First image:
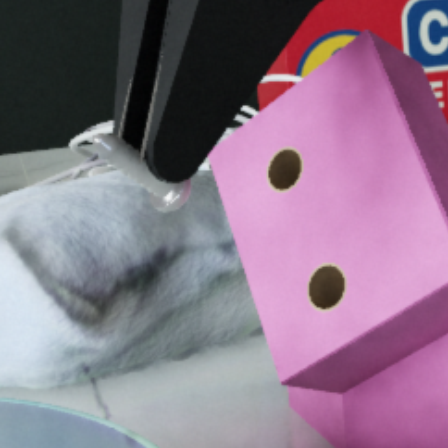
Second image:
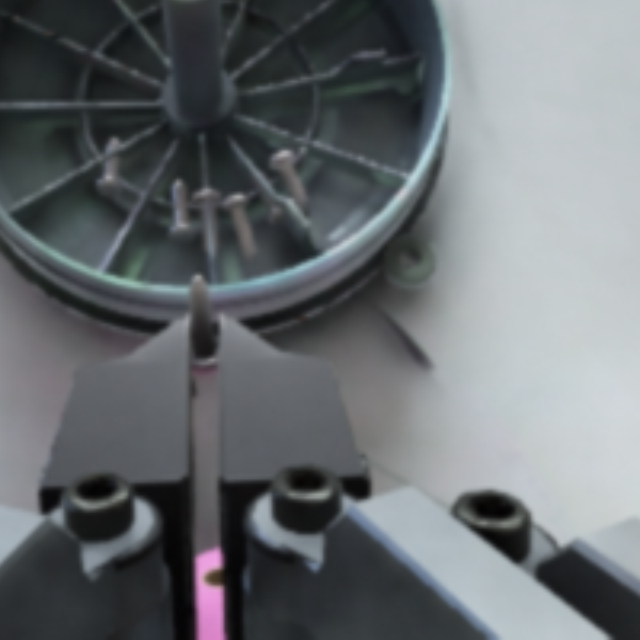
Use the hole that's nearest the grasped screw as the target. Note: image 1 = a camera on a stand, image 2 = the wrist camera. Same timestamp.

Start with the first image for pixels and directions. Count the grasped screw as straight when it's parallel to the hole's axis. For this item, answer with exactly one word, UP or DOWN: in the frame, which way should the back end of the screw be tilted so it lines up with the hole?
DOWN
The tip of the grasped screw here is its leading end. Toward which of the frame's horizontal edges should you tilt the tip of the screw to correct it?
Toward the top edge
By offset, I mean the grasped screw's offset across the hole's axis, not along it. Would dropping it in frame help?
Yes
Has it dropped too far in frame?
No
